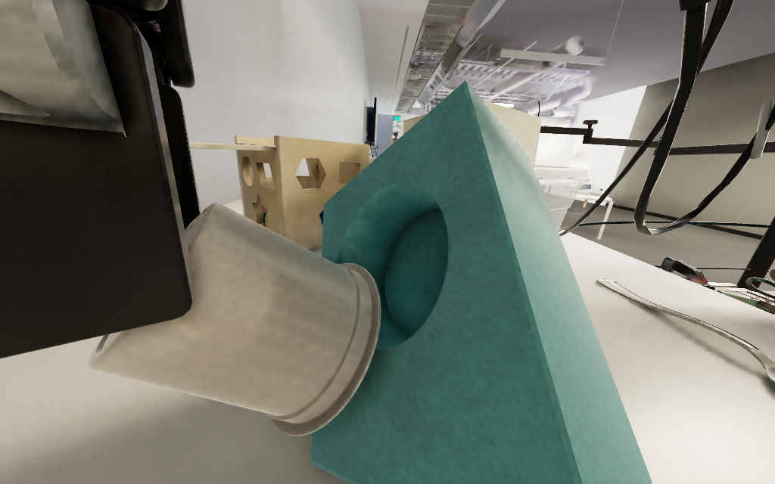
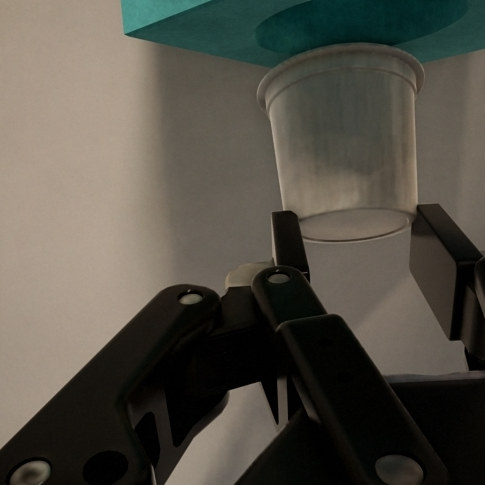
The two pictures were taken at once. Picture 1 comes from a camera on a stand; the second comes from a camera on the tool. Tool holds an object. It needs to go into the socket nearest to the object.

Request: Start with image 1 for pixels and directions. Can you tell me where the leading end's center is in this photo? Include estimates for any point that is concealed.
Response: [318, 335]
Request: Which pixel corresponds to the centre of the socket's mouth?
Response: [379, 260]
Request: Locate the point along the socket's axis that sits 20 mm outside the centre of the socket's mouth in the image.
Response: [324, 246]
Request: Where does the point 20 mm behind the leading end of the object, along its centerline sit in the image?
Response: [261, 312]
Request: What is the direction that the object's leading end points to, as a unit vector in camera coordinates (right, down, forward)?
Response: [0.61, 0.52, 0.60]
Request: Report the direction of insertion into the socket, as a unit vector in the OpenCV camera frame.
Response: [0.74, 0.24, 0.63]
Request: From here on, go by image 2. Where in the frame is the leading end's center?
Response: [338, 90]
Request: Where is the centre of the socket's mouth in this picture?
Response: [356, 26]
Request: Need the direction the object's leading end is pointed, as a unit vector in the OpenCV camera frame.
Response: [-0.04, -0.97, 0.25]
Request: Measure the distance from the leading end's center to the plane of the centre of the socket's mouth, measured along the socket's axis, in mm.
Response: 10.6
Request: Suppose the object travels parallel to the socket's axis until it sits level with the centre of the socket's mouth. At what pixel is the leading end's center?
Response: [336, 55]
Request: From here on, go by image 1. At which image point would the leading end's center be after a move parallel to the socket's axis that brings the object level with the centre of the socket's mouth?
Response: [347, 335]
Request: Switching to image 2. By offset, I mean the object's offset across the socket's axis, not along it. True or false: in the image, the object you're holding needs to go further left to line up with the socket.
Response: False
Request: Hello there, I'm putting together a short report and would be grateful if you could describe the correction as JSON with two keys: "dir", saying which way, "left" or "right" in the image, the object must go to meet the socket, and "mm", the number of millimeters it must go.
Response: {"dir": "right", "mm": 6.2}
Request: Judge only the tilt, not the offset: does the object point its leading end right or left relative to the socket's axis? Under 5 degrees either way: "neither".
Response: neither
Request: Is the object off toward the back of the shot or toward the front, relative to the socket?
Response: Toward the back
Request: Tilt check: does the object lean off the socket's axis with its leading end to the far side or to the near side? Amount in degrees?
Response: 18 degrees to the far side
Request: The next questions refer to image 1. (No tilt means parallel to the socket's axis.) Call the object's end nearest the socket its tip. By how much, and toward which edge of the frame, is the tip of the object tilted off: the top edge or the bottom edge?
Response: 18° toward the bottom edge
